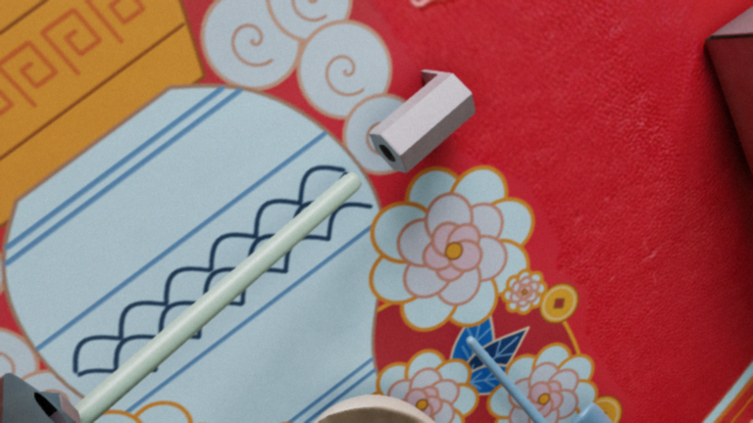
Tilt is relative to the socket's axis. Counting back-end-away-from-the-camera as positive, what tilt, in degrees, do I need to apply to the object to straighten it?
15 degrees
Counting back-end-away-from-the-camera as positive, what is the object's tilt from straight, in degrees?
-15 degrees
